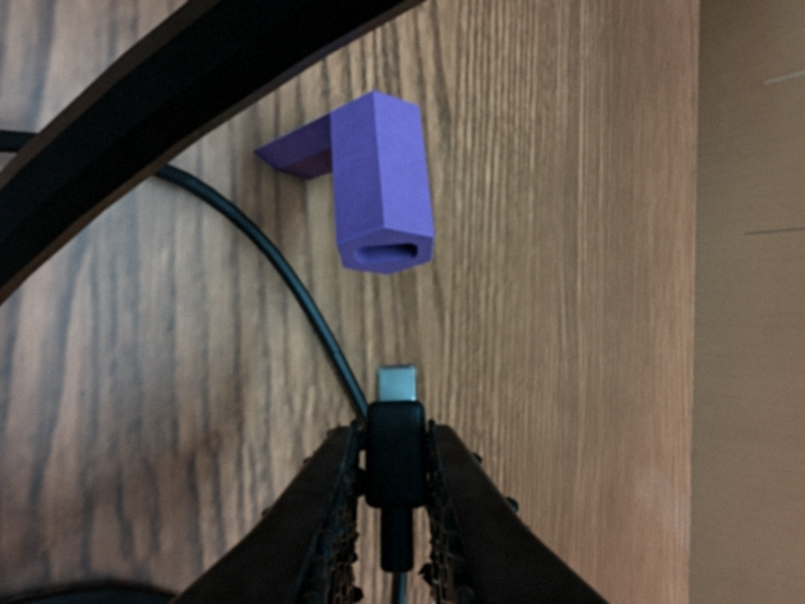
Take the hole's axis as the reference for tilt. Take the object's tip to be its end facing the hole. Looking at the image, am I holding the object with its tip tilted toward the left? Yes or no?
No
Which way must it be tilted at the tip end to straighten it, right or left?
left
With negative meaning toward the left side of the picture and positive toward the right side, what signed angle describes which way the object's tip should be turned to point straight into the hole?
-4°
